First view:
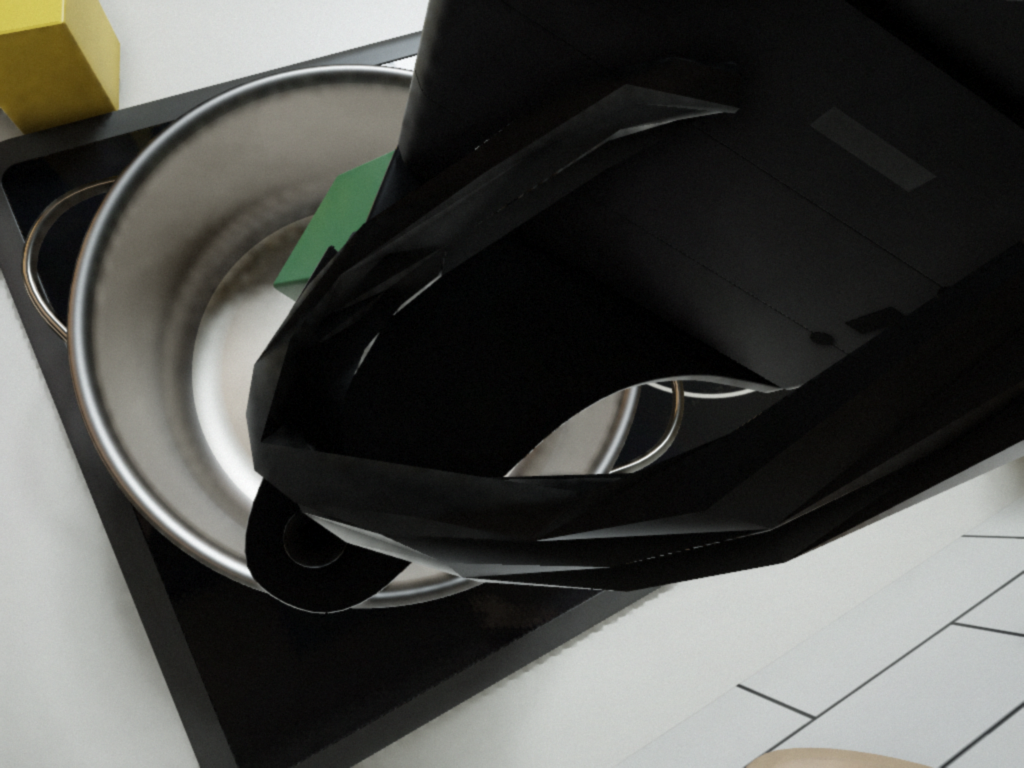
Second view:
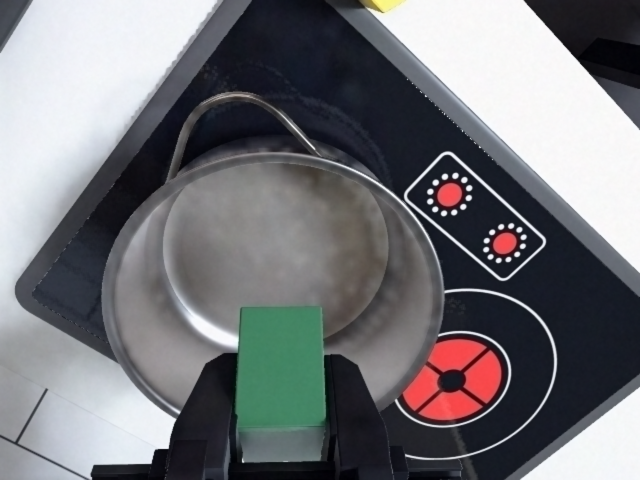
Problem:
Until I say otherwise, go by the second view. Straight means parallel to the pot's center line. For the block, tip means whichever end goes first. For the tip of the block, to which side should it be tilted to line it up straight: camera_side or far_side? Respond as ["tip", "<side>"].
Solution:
["tip", "far_side"]
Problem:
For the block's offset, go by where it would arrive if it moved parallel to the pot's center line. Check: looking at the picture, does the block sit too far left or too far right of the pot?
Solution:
Too far right
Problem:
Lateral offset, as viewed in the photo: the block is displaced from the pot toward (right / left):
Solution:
Right
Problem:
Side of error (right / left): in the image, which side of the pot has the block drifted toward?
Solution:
Right
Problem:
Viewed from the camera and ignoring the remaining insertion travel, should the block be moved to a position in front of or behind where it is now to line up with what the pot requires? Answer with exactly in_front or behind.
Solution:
behind
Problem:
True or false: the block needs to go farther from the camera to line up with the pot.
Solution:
True
